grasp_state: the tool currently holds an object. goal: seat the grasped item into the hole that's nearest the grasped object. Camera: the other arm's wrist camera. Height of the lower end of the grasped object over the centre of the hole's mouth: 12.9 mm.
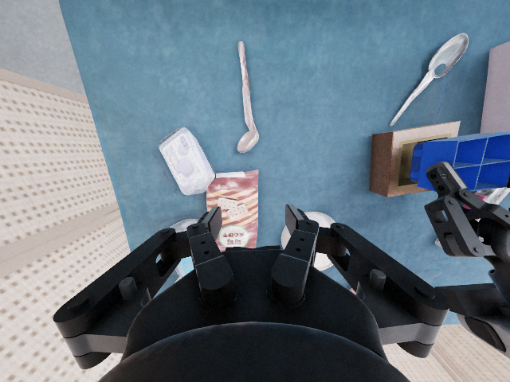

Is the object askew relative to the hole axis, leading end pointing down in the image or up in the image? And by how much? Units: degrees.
1 degree up
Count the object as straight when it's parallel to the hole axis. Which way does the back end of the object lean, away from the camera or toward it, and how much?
Toward the camera, 4 degrees.
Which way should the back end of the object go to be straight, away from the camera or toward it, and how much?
Away from the camera, 4 degrees.
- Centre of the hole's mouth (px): (421, 162)
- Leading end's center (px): (432, 160)
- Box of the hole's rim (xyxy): [397, 137, 447, 186]
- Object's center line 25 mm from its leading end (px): (452, 162)
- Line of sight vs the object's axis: 46 degrees
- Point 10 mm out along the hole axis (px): (428, 163)
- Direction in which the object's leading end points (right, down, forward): [0.06, -0.29, 0.96]
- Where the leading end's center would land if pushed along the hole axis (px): (422, 160)
